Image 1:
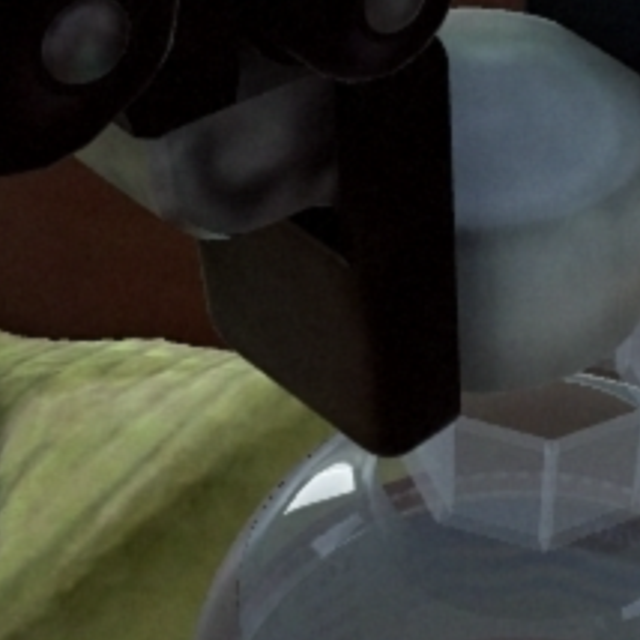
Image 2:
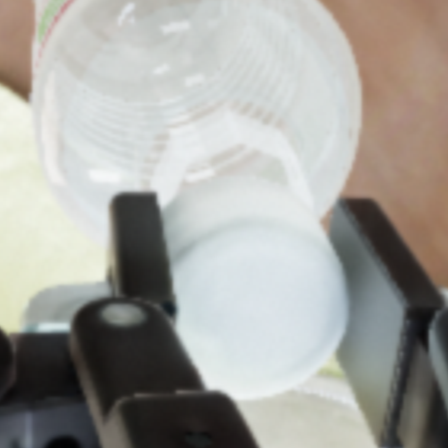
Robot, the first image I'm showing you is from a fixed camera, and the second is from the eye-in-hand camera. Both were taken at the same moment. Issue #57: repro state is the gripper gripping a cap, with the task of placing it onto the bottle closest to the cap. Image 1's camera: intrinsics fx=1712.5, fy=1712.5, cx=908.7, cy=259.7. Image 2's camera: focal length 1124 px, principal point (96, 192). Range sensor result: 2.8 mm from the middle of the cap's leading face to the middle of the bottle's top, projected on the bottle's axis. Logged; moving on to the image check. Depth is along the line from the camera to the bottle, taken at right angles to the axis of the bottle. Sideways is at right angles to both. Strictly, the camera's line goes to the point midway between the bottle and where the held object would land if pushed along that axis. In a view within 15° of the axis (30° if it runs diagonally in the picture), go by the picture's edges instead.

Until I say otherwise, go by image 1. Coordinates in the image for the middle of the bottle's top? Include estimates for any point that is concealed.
(544, 341)
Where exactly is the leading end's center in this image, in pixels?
(479, 264)
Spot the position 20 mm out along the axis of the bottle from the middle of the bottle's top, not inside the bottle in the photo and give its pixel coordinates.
(555, 162)
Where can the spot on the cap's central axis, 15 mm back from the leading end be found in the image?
(483, 128)
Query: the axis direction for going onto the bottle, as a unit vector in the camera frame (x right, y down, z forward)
[-0.19, 0.72, 0.67]
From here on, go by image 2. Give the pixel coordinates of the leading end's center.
(231, 265)
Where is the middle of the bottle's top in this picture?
(237, 209)
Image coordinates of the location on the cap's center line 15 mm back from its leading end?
(248, 308)
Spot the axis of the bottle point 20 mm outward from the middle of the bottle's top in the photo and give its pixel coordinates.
(261, 262)
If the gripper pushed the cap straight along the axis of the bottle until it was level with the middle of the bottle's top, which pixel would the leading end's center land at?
(229, 257)
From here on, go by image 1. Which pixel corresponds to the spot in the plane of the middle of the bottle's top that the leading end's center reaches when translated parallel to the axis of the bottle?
(478, 287)
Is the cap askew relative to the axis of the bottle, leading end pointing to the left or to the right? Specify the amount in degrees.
0.0°
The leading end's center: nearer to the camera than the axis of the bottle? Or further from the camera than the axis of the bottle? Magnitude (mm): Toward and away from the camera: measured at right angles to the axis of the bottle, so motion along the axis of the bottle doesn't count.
further, 6 mm
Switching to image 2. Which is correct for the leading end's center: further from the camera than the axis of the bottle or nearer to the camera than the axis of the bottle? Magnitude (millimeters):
further, 7 mm
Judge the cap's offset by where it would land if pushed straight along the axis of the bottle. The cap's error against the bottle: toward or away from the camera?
Away
